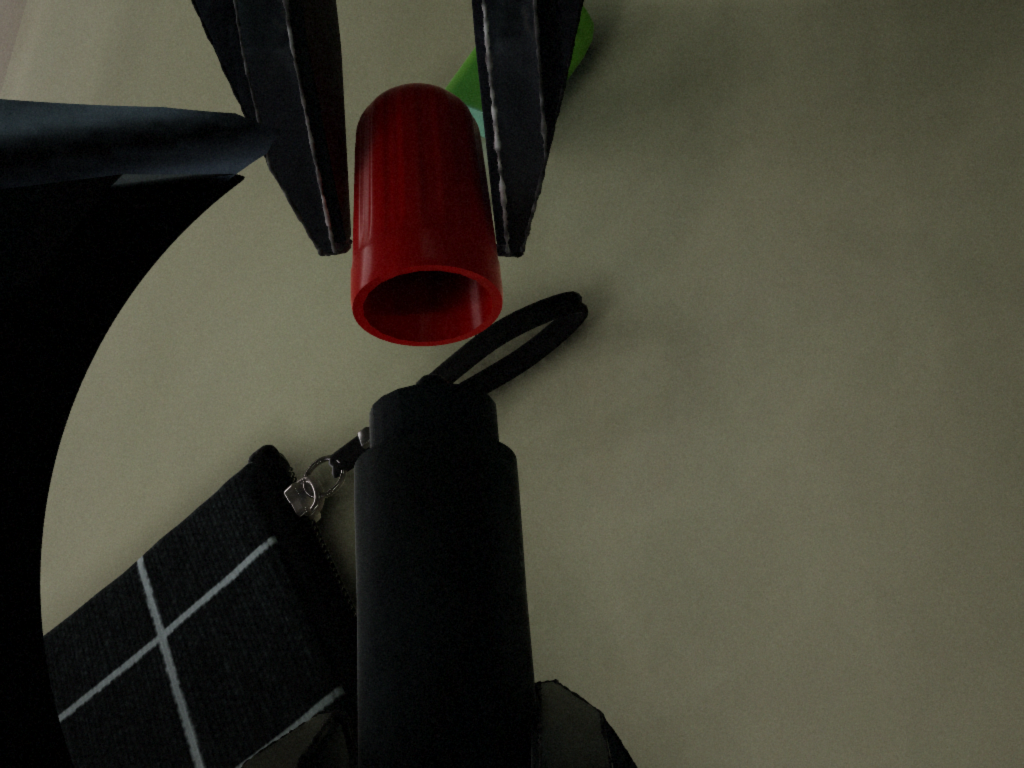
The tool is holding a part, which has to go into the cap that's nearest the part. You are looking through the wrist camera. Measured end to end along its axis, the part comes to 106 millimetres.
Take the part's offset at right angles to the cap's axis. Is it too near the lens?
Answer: Yes
